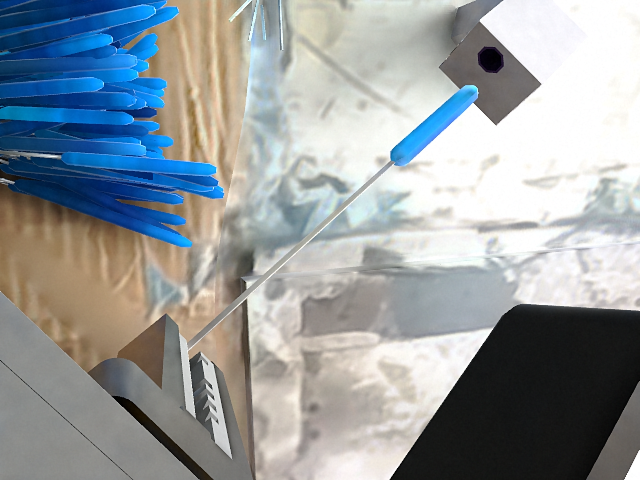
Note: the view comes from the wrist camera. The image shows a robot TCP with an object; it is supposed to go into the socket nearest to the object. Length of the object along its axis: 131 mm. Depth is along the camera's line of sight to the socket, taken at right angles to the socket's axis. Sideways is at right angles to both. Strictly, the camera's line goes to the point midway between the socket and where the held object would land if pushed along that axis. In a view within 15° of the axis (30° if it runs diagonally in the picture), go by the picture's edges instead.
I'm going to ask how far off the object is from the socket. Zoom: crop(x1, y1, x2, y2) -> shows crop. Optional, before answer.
crop(370, 0, 580, 210)
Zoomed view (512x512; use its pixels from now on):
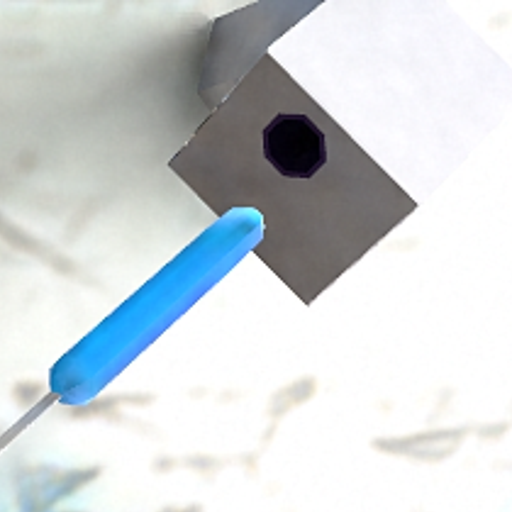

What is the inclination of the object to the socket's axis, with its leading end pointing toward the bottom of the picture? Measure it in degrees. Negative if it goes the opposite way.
1

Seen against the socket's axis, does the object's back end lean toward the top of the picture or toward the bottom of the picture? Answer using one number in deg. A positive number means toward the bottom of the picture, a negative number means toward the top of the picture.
-1

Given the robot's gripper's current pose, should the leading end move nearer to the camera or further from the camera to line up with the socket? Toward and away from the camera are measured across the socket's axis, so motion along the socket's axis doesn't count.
further

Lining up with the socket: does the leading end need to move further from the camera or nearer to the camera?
further
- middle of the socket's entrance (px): [294, 146]
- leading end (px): [252, 219]
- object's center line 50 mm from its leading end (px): [30, 419]
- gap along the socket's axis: 31.2 mm
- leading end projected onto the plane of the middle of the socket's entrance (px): [361, 117]
